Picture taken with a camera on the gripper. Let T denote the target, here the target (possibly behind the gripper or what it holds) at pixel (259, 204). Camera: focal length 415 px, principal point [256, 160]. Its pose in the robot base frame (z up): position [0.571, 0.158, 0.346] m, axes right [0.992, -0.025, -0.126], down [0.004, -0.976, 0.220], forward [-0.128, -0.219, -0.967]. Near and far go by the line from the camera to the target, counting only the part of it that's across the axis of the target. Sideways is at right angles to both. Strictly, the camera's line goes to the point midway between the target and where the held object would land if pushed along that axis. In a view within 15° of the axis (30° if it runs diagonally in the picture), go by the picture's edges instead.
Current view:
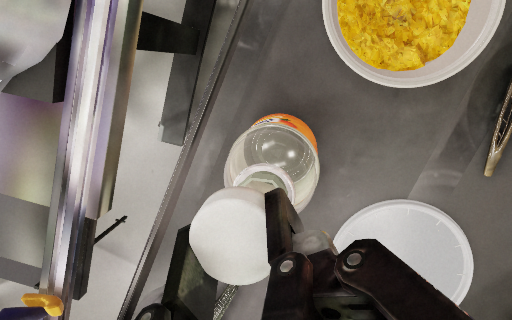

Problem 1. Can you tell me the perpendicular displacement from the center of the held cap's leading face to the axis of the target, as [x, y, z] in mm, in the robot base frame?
[1.0, -7.9, 0.0]
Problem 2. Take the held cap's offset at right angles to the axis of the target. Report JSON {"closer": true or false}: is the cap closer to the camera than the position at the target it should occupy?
{"closer": true}
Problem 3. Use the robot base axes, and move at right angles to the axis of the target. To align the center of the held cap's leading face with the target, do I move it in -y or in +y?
-y
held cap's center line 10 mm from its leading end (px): [235, 239]
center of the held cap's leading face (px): [241, 227]
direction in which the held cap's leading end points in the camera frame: [0.16, -0.26, 0.95]
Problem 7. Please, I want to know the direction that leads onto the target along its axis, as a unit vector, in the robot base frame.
[0.00, 0.00, -1.00]
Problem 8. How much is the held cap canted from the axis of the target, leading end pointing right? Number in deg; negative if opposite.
+1
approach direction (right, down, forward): [0.13, -0.22, 0.97]
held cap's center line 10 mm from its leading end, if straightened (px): [236, 238]
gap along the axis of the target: 51.6 mm
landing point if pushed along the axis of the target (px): [257, 189]
